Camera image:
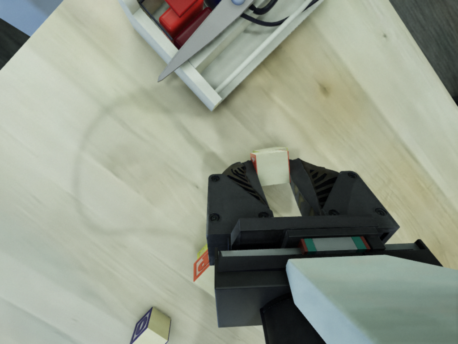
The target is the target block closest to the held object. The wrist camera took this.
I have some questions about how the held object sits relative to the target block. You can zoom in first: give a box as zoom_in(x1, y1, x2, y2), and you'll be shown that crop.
zoom_in(220, 120, 320, 220)
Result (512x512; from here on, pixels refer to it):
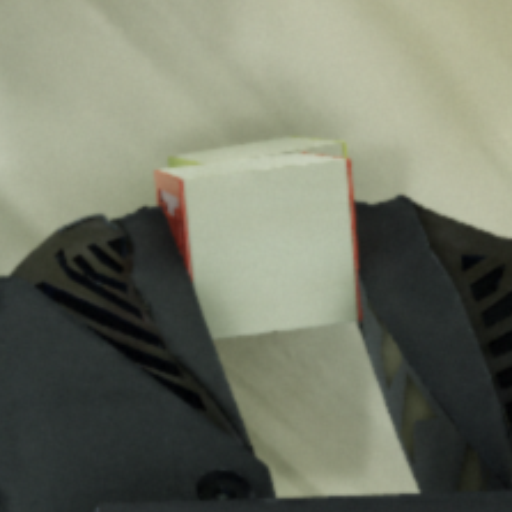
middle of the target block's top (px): (284, 222)
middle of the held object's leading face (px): (234, 232)
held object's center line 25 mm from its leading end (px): (266, 248)
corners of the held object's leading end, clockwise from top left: (153, 170), (302, 152), (313, 293), (168, 311)
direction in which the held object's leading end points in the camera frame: [-0.05, -0.14, 0.99]
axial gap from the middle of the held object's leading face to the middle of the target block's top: 3 mm
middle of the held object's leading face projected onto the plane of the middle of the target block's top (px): (230, 230)
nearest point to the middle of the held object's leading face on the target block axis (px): (289, 224)
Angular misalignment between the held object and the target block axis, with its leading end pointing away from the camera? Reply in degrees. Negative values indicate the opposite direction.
+6
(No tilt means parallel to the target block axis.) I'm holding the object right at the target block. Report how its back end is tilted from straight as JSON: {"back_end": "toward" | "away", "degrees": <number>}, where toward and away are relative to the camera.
{"back_end": "toward", "degrees": 6}
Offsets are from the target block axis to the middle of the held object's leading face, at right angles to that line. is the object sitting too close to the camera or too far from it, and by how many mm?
too close to the camera, 10 mm
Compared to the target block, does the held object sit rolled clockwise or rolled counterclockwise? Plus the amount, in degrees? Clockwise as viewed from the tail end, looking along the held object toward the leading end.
clockwise, 2°
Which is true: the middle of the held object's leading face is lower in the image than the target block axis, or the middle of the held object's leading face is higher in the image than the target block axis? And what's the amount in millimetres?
lower, 5 mm
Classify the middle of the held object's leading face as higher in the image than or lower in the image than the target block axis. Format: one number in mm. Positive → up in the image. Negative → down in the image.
-5
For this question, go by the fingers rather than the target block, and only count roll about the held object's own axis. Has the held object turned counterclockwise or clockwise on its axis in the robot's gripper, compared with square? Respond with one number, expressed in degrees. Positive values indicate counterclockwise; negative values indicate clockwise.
+6
